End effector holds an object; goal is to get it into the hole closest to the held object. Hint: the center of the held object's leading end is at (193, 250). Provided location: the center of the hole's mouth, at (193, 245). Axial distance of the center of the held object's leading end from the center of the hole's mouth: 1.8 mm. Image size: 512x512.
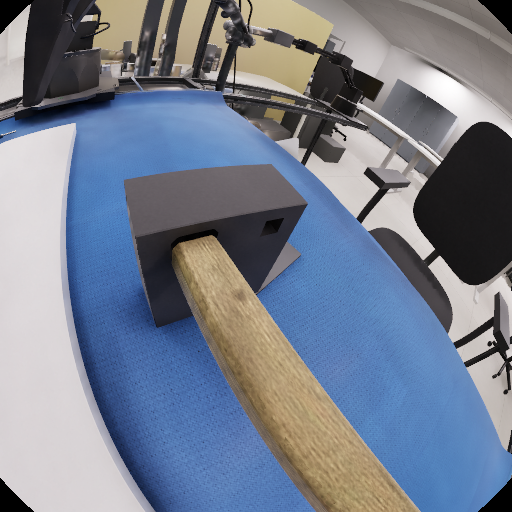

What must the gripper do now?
Swing the object's rear end 3° to the left and 8° away from the viewer, pivoting on its leading end. Shift the object 1 mm to the right. Then slide it straight in.
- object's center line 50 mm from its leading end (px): (269, 379)
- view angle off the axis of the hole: 55°
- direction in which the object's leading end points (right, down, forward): [-0.51, -0.67, 0.54]
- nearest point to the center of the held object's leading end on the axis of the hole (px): (195, 249)
